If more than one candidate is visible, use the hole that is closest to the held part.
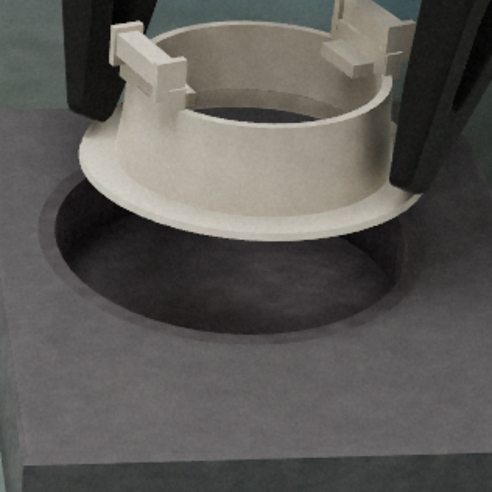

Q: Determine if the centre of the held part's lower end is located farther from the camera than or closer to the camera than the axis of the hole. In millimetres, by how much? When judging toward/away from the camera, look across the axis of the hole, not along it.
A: farther, 1 mm
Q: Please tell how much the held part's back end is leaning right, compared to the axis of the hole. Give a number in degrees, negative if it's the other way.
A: -1
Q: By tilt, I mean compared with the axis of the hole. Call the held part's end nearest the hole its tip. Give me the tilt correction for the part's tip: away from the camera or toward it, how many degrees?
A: Away from the camera, 5°
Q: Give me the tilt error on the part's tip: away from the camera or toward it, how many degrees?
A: Toward the camera, 5°
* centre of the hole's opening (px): (230, 234)
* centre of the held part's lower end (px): (251, 164)
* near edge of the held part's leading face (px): (244, 245)
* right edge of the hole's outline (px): (408, 250)
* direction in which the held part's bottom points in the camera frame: [-0.01, 0.86, 0.52]
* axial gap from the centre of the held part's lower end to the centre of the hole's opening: 15 mm
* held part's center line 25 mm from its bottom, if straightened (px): (264, 40)
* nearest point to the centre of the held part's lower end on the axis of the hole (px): (237, 165)
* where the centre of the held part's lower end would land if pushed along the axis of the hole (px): (245, 234)
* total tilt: 5 degrees
